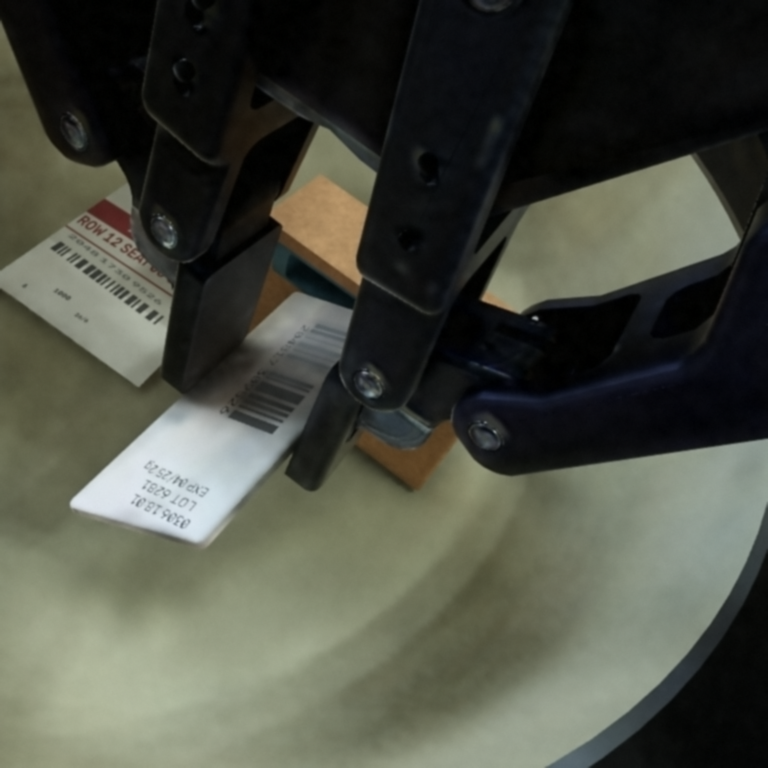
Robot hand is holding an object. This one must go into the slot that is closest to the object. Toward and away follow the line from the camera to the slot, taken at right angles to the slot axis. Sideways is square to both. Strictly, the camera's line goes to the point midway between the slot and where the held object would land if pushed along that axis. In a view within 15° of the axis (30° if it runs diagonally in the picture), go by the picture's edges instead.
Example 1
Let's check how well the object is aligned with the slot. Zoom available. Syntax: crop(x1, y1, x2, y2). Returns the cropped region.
crop(20, 180, 480, 640)
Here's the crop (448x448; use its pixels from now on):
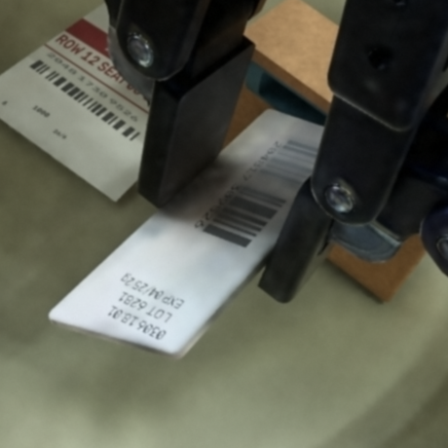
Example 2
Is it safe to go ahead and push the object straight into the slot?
No. Twist the object 24 degrees clockwise, as seen from its back end. Then guide it straight in.
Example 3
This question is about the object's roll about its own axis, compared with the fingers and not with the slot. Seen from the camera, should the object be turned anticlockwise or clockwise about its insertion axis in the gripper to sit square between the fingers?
Clockwise
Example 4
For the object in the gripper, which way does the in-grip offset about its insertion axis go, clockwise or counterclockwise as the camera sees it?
counterclockwise
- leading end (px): (318, 127)
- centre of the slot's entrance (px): (317, 123)
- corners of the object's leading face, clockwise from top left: (268, 106), (371, 140), (371, 149), (269, 115)
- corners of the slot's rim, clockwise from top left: (262, 70), (382, 157), (372, 177), (257, 93)
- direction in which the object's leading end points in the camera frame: [0.53, -0.61, 0.59]
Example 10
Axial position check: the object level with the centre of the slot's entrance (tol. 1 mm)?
yes
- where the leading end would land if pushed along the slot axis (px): (320, 125)
